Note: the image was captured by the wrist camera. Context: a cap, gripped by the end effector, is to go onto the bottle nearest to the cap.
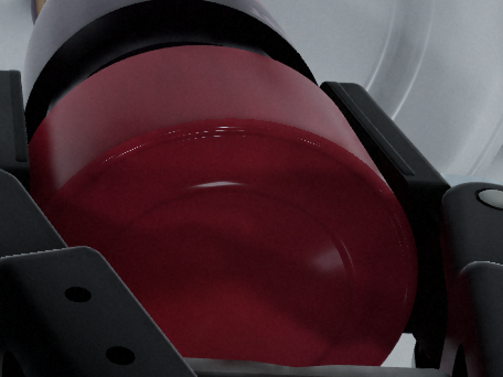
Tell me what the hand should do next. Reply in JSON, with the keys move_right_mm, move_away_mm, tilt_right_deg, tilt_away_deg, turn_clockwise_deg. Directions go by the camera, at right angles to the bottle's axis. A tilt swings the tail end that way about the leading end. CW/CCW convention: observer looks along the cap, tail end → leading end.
{"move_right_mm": 0.3, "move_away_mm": -0.8, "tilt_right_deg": 0, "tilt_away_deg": -9, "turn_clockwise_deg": 0}
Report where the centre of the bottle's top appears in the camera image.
(182, 174)
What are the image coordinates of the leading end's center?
(187, 198)
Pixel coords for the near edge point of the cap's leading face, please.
(142, 51)
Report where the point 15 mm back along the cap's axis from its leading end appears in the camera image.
(207, 264)
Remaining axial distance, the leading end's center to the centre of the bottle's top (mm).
6.3 mm
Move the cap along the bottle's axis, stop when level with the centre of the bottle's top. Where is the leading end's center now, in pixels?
(181, 180)
